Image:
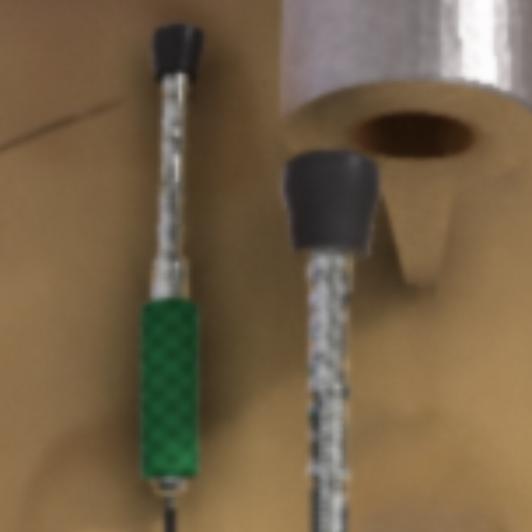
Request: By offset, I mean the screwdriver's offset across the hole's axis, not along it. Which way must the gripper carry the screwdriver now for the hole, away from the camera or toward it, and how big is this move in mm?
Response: Away from the camera, 5.6 mm.

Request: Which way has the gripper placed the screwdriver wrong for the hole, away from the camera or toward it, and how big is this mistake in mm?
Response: Toward the camera, 5.6 mm.

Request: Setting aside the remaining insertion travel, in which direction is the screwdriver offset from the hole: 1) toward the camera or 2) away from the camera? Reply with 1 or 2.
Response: 1

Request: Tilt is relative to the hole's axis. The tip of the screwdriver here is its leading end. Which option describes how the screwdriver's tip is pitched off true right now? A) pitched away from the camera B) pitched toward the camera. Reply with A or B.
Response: B

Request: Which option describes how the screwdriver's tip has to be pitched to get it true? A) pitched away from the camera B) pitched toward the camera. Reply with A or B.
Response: A

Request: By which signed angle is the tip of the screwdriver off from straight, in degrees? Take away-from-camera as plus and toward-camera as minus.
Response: -4°

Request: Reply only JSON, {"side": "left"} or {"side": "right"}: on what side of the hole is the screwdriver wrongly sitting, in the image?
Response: {"side": "left"}

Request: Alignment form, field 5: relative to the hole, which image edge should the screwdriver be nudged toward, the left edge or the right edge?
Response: Right edge
